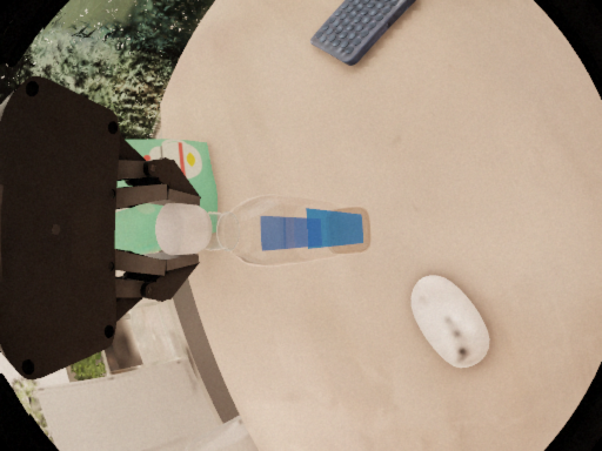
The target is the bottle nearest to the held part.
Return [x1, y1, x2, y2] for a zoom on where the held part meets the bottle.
[130, 170, 250, 290]
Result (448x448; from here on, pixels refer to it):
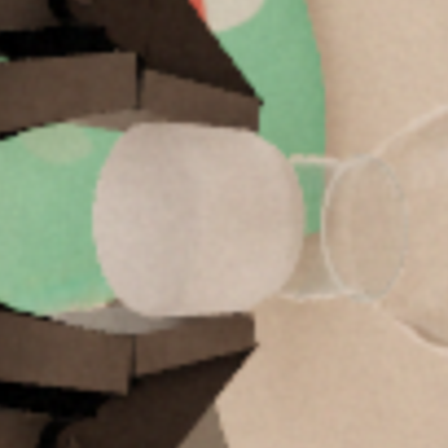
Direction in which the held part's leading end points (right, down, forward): [0.41, 0.02, 0.91]
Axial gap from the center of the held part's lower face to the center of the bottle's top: 8.8 mm
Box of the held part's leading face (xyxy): [199, 137, 306, 300]
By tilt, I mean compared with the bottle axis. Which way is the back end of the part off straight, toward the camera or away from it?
Toward the camera, by 15°.
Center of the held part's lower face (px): [249, 219]
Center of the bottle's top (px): [290, 228]
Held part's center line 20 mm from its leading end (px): [162, 218]
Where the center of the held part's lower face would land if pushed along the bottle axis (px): [291, 219]
